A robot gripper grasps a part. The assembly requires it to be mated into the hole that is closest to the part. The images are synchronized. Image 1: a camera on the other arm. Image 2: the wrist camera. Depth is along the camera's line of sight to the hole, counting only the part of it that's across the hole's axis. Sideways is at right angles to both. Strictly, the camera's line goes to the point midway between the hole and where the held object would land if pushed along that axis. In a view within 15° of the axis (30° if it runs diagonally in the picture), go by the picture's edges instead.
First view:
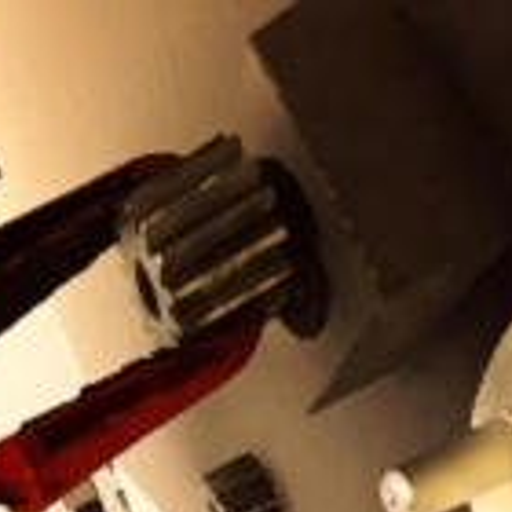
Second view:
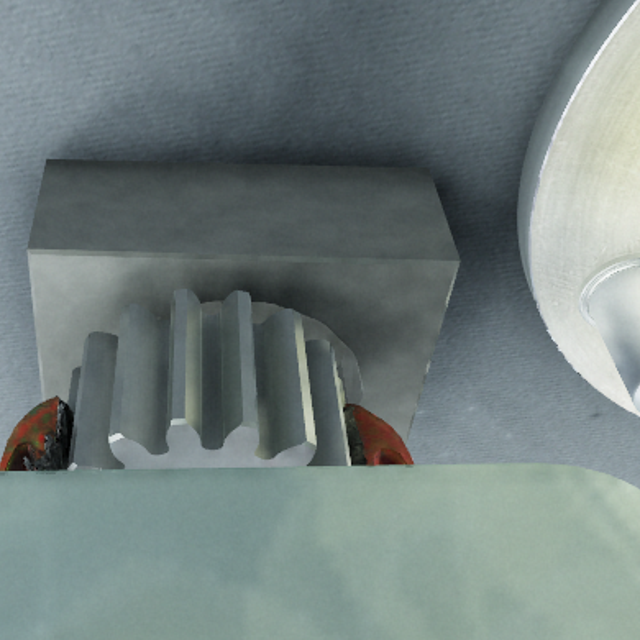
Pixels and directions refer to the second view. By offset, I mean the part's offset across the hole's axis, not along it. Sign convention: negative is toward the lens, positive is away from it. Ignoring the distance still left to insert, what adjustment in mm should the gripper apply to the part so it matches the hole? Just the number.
12.1
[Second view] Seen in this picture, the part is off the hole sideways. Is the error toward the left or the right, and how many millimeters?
Toward the left, 4.3 mm
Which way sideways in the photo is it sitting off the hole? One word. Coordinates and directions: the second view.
left
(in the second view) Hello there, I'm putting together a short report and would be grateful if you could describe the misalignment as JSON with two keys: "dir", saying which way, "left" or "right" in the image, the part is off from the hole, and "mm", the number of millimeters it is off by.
{"dir": "left", "mm": 4.3}
